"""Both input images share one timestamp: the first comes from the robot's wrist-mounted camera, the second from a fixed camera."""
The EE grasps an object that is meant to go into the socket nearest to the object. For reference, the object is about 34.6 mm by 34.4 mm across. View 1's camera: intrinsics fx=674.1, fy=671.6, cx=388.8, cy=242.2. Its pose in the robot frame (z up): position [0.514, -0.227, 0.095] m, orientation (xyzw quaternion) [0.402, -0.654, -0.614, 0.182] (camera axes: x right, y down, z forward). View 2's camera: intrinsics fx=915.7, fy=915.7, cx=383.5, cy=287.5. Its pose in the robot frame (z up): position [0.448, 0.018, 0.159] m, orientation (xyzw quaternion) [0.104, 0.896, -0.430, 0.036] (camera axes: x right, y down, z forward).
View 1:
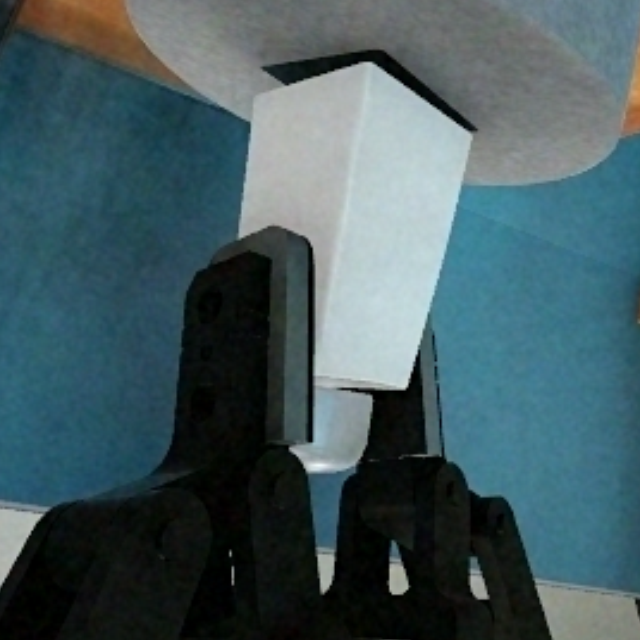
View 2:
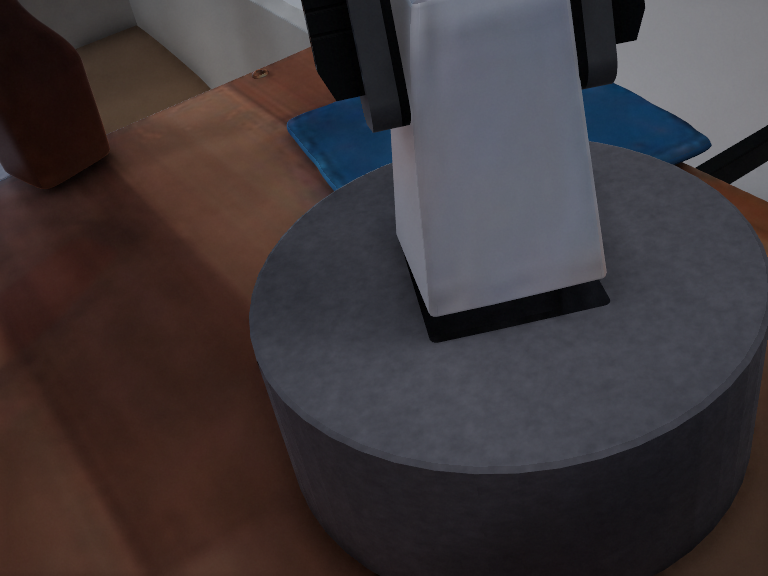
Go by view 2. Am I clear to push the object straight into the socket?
No. Tilt the object's back end 7 degrees to the near side, pivoting on its leading end. Twist it 2 degrees clockwise, as seen from its back end. Then guide it straight in.
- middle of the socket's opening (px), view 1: (370, 99)
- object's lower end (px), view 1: (364, 114)
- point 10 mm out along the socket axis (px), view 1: (358, 142)
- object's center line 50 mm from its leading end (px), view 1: (322, 345)
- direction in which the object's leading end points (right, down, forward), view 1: [0.15, -0.96, 0.24]
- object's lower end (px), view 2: (494, 255)
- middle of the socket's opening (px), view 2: (498, 268)
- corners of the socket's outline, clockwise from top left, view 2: (399, 238), (556, 203), (612, 303), (430, 344)
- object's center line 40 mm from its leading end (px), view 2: (474, 64)
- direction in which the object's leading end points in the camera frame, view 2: [0.15, 0.83, 0.53]
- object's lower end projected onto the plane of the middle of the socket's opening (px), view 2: (496, 269)
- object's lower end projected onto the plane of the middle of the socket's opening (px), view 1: (368, 98)

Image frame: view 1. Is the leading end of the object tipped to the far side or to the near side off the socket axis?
far side

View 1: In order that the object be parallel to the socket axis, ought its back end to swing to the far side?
yes

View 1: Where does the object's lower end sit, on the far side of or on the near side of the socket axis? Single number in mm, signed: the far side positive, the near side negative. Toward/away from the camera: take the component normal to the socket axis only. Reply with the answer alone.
-0.2

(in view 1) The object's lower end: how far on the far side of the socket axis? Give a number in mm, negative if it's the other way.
-0.2
